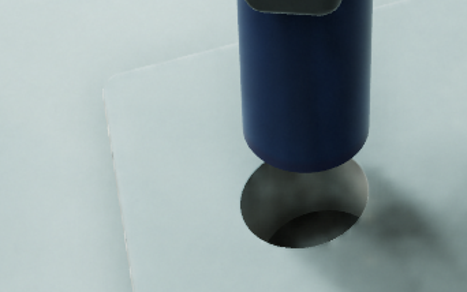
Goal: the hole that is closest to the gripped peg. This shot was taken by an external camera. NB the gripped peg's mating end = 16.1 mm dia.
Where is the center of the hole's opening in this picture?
[304, 195]
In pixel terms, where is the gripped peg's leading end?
[305, 127]
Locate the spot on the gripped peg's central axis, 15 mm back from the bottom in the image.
[305, 43]
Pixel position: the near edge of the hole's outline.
[317, 244]
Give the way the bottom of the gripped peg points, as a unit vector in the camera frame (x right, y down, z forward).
[0.04, 0.65, 0.76]
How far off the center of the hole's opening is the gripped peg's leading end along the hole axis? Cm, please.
1.11 cm
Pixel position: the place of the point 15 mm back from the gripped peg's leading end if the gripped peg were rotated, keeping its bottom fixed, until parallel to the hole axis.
[284, 47]
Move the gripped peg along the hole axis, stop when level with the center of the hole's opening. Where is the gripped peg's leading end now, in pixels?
[320, 182]
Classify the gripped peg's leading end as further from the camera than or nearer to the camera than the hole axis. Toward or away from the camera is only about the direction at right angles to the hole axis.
further
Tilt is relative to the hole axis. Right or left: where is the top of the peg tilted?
right
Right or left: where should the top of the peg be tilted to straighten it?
left
